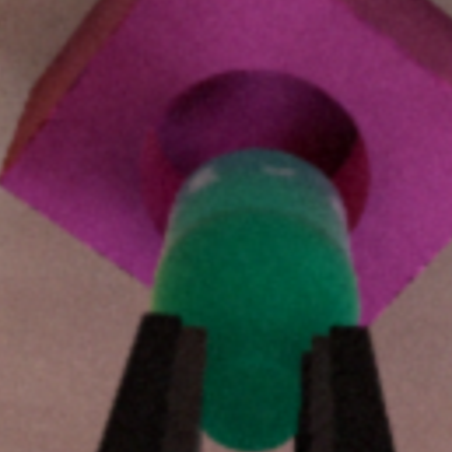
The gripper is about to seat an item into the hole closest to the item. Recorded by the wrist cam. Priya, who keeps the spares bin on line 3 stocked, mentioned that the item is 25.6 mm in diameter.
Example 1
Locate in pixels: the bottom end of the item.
(258, 224)

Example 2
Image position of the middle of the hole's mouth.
(254, 178)

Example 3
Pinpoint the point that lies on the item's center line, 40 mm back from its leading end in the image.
(250, 404)

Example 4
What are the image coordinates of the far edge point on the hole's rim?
(250, 281)

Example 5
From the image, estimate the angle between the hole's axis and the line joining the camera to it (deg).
24°

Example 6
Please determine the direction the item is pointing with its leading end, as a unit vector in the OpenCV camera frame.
[0.04, -0.57, 0.82]

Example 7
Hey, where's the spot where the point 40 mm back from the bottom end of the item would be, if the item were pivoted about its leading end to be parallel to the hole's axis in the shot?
(252, 382)

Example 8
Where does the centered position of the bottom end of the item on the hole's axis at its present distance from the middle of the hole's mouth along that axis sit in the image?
(253, 203)

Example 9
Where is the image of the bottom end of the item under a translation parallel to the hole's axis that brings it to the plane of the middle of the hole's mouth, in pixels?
(259, 199)

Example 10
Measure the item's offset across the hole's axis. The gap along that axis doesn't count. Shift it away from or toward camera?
Toward

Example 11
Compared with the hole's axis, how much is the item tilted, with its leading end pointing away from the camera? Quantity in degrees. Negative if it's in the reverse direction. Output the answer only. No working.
-4

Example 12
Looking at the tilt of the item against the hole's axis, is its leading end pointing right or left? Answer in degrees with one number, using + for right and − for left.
0

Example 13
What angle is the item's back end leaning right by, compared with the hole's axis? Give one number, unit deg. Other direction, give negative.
0

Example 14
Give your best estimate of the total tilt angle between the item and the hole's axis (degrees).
4°
